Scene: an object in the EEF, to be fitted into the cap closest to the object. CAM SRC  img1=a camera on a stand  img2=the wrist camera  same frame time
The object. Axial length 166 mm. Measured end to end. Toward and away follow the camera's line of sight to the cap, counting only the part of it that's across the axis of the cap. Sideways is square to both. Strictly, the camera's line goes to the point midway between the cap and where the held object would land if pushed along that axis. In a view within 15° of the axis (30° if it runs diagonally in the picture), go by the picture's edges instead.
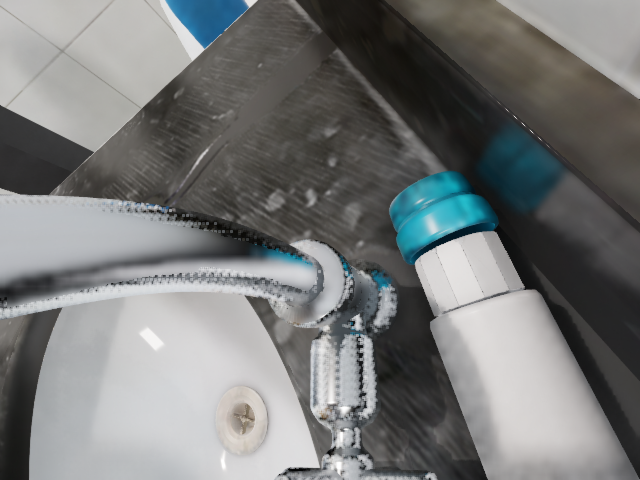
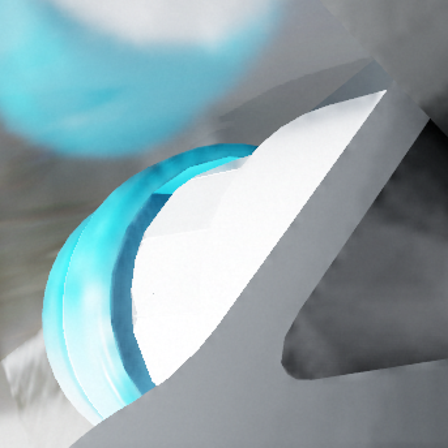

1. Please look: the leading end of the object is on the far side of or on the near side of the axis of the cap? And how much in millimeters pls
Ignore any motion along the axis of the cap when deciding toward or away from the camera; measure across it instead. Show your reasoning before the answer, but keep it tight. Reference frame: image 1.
Image 1: leading end at [454, 250], cap at [451, 244]
Image 2: leading end at [260, 295], cap at [249, 300]
Let g be the gap along the axis, d the offset away from image 1's camera, and s the offset to the right in image 1
s ≈ 0.2 mm
In image 1 it looks 2.5 mm out along the axis: 0.97 g + 0.23 d = 2.5
In image 2 it looks 1.4 mm out along the axis: 0.46 g + 0.88 d - 0.12 s = 1.4
Solving: g = 2.5 mm, d = 0.3 mm
So: 0.3 mm to the far side

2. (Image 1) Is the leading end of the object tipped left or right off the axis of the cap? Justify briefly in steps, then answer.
Leading end at [454, 250]
50 mm back along its center line: [513, 380]
If it were straight, that would be at [521, 377]
The difference has a component of 8.9 px left
At about 3.11 px/mm, that's 8.9 / 3.11 = 2.9 mm
Its back end leans asin(2.9 / 50) = 3° that way, so its leading end points right
So: right

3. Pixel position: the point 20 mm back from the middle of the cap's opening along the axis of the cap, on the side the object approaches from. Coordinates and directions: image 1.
[475, 290]

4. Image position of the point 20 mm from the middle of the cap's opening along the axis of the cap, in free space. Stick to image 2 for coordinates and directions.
[332, 283]

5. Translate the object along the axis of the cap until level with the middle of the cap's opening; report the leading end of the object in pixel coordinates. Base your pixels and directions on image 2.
[251, 297]

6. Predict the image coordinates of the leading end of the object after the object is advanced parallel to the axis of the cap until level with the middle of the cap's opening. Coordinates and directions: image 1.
[451, 244]
